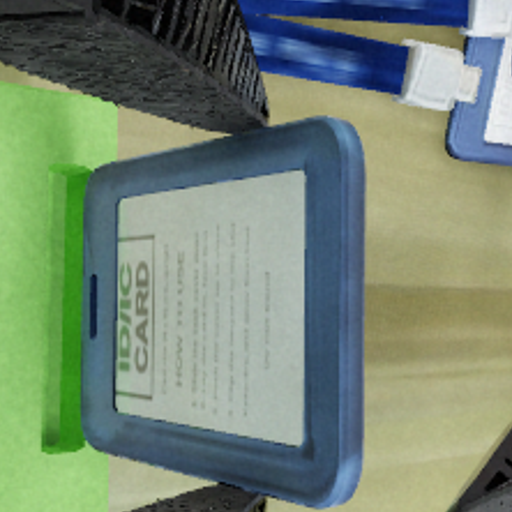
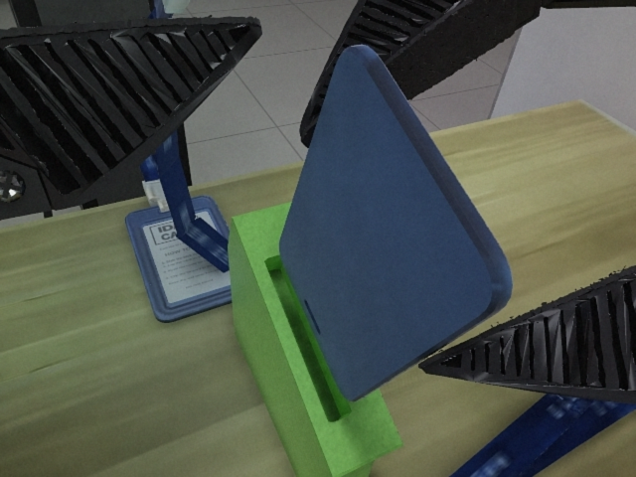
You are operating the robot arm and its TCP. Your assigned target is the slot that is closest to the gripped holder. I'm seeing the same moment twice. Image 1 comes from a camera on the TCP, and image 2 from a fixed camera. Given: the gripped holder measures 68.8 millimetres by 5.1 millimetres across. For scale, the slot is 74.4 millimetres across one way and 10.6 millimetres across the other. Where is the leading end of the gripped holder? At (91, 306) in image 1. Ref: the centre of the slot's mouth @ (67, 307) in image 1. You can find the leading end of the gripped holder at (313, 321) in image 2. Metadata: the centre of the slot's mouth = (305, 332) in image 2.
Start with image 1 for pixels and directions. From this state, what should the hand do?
It's lined up and straight, so slide it straight in.
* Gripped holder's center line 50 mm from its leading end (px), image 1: (187, 308)
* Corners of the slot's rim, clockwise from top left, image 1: (49, 161), (92, 166), (84, 451), (40, 455)
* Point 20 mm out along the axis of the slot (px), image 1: (99, 306)
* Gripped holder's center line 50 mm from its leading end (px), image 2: (347, 269)
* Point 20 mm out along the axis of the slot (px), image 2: (315, 318)
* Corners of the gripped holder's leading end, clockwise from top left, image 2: (279, 257), (290, 254), (352, 391), (340, 396)
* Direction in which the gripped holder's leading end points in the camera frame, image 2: [-0.21, 0.47, 0.86]
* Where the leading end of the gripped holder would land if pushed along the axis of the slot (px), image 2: (306, 332)
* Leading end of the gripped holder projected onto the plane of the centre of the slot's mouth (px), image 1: (66, 307)
